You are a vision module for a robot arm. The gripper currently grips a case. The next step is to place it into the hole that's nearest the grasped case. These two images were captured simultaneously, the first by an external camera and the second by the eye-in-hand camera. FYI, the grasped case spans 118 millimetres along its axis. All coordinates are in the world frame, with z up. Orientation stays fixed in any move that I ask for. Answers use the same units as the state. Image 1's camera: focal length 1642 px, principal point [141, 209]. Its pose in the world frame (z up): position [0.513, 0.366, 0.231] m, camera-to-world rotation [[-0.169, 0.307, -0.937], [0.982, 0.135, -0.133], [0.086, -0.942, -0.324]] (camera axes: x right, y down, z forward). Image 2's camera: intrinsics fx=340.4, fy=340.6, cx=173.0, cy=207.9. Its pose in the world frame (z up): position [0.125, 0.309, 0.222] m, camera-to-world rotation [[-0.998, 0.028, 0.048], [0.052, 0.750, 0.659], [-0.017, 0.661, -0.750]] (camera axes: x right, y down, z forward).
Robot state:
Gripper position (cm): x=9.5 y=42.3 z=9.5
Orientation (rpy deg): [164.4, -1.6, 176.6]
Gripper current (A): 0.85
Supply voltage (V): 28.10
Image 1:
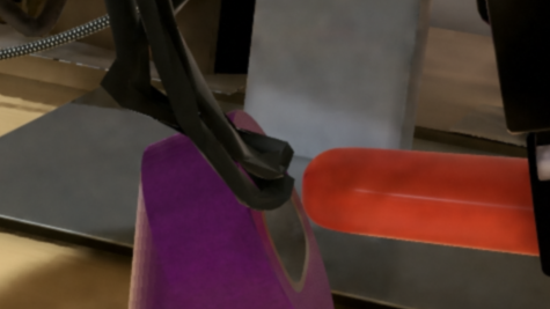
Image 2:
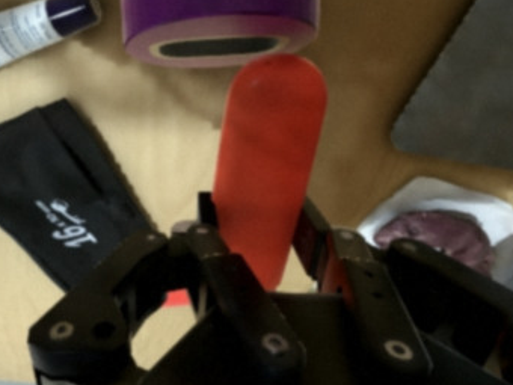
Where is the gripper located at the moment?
x=9.5 y=42.3 z=9.5

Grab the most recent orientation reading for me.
[164.4, -1.6, 176.6]
